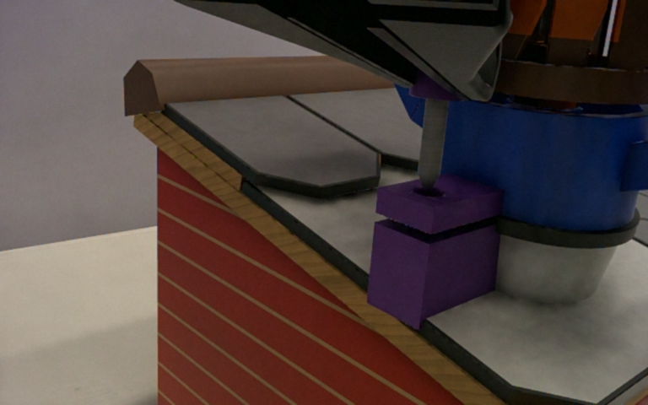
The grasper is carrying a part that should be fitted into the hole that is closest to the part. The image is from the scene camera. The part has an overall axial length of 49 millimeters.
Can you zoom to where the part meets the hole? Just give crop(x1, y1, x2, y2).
crop(340, 40, 500, 200)
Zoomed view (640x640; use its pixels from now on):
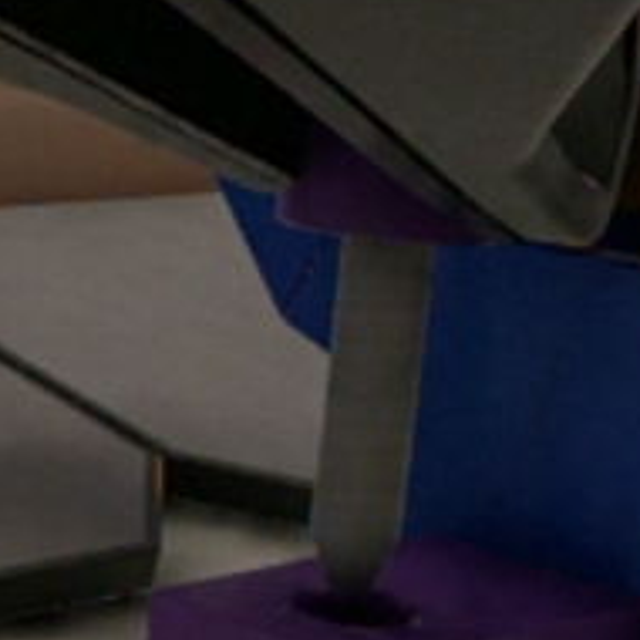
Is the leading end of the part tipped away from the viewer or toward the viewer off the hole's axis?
Toward
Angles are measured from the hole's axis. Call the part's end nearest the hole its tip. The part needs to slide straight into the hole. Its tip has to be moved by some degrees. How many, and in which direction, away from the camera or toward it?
3.7 degrees, away from the camera.
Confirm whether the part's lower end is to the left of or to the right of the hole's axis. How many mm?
0.6 mm left
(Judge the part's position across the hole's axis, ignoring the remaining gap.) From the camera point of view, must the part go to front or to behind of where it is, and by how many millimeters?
To behind, 2.3 mm
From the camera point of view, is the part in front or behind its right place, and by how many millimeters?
In front, 2.3 mm
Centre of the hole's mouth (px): [355, 605]
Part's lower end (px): [347, 590]
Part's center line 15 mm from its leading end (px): [374, 369]
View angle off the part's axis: 78.1°
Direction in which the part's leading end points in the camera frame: [-0.08, 0.97, 0.24]
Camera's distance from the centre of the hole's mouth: 19.1 cm
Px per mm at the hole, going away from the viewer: 4.0
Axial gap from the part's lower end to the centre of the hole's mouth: 1.7 mm
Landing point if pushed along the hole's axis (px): [344, 614]
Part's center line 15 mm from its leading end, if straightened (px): [374, 371]
